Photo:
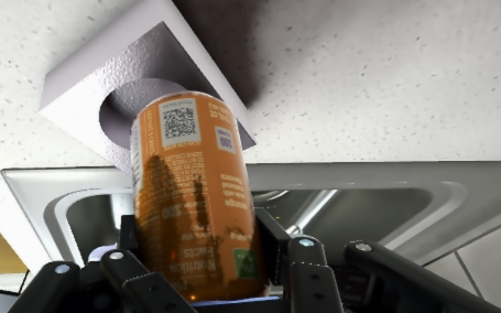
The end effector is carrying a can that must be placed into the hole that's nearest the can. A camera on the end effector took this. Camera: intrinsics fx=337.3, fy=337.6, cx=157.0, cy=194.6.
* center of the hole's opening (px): (149, 120)
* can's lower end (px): (181, 118)
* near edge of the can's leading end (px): (181, 89)
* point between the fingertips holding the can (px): (190, 225)
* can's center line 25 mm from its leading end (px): (186, 158)
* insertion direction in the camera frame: [-0.05, -0.84, 0.54]
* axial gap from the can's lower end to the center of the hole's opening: 13.2 mm
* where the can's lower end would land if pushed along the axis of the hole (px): (179, 102)

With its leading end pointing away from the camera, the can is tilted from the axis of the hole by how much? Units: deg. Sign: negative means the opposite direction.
-9.4

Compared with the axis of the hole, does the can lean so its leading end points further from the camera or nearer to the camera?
nearer

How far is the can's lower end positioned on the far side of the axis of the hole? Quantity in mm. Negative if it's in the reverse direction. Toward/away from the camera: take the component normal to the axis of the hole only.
-12.1

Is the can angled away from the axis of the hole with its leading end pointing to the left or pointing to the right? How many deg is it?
left, 0.8 deg

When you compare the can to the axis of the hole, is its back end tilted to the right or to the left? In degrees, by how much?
right, 0.8 deg
